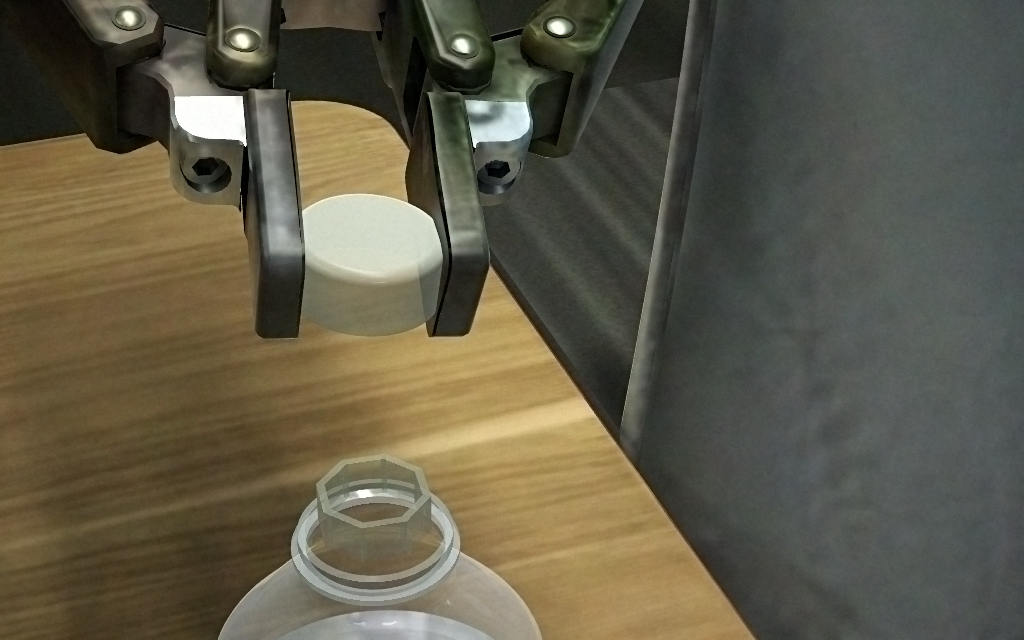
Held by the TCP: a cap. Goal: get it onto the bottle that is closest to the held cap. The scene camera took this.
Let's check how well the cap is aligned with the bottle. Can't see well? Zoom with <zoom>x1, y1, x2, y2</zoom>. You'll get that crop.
<zoom>210, 110, 660, 560</zoom>
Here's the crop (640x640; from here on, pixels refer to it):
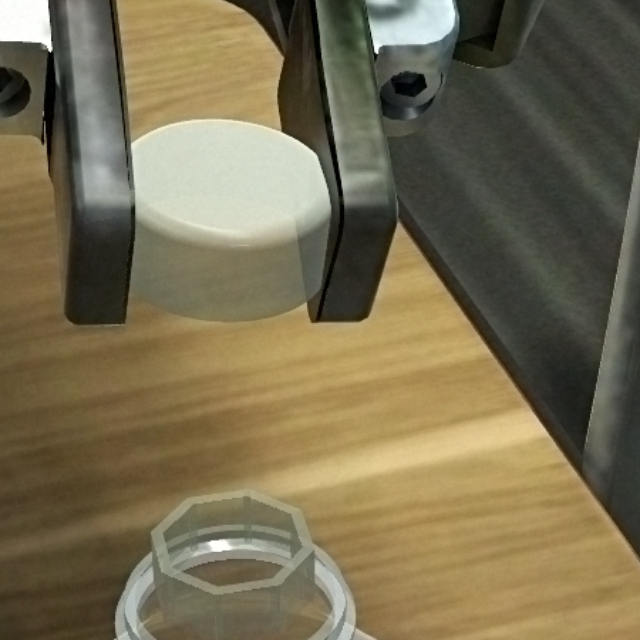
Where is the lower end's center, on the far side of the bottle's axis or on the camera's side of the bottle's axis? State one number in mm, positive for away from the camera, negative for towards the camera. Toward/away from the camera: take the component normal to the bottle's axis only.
5
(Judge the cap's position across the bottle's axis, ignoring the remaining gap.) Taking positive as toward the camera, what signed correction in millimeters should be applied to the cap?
+5 mm
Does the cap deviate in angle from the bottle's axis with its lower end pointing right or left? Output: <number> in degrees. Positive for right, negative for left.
-6
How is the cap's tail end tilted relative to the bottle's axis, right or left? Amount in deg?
right, 6°
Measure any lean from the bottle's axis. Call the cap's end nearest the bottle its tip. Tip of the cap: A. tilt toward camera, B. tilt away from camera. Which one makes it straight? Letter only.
A
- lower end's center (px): (218, 256)
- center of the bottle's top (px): (232, 540)
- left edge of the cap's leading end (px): (107, 250)
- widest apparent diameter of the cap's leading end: 222 px
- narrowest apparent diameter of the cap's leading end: 126 px
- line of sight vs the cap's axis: 55°
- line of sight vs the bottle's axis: 50°
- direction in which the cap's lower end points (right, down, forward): [-0.12, 0.81, 0.58]
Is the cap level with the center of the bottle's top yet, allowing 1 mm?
no
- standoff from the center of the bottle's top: 38 mm
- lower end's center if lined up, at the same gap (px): (224, 278)
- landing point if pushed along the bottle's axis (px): (226, 516)
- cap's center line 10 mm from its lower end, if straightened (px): (215, 182)
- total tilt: 6°
